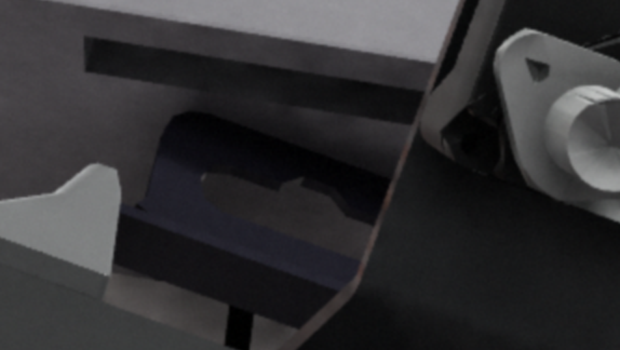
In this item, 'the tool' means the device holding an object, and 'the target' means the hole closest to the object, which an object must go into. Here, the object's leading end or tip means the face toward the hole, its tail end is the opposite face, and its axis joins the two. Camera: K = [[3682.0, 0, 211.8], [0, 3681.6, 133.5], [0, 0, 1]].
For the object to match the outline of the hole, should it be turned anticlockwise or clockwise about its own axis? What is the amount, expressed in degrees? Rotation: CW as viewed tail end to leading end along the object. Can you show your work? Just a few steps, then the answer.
Across its leading end, its midline runs from (182, 109) to (462, 210)
Matched to the hole, that would run from (175, 137) to (471, 182)
So it's rolled about 16° clockwise
Final answer: Anticlockwise, 16°
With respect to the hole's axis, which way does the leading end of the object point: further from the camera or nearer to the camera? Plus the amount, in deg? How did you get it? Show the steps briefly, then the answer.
If it were straight, the object would be seen about 53° from end-on
It's seen about 46° from end-on
Its tail end leans 53 - 46 = 7° nearer to the camera, so its leading end points further from the camera
Final answer: Further, 7°
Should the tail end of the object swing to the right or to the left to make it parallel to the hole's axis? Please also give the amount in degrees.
0°
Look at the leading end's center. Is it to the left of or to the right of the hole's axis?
Right
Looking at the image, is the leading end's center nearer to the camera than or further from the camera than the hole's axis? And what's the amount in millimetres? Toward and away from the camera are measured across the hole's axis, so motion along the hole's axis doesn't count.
Further, 12.1 mm
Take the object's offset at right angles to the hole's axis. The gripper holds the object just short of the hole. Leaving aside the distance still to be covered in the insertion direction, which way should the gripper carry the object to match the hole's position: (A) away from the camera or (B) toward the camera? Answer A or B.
B
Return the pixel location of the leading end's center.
(322, 159)
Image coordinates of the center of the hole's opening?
(267, 83)
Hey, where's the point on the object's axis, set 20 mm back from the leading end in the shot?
(297, 275)
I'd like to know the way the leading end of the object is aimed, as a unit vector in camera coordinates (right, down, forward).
[0.17, -0.70, 0.69]
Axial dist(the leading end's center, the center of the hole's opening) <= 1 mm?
Yes
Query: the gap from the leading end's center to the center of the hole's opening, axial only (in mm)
0.4 mm
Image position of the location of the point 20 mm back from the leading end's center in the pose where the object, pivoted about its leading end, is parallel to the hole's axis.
(293, 287)
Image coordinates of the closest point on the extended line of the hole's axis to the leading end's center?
(267, 86)
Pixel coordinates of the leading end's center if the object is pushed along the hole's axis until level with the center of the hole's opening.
(323, 157)
